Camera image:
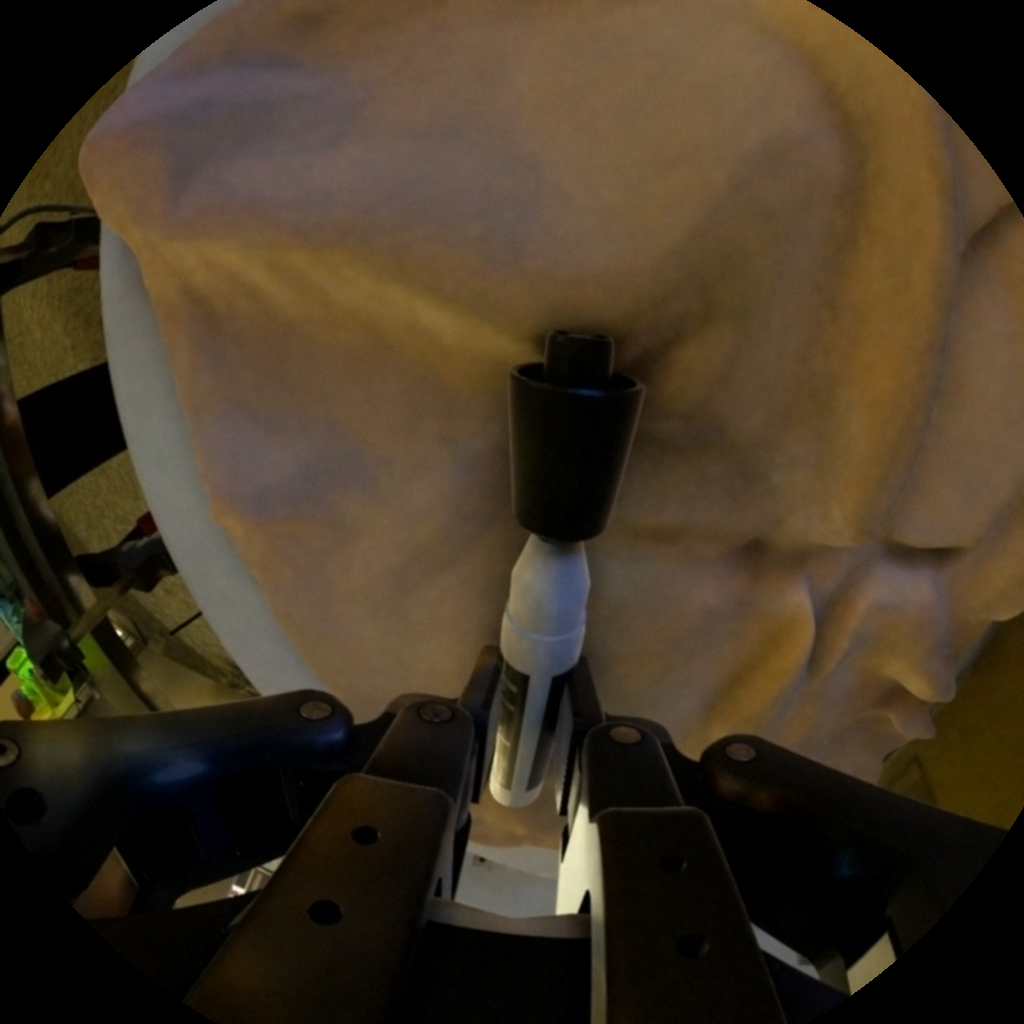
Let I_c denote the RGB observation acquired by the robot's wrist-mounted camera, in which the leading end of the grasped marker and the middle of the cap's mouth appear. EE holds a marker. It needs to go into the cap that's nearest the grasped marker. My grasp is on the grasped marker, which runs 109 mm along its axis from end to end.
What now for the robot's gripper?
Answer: It's lined up and straight, so push it straight in.
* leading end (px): (557, 532)
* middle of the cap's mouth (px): (561, 515)
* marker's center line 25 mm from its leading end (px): (542, 634)
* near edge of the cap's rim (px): (557, 540)
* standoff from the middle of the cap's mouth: 3.5 mm
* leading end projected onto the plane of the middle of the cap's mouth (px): (560, 514)
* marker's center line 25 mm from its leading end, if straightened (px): (543, 633)
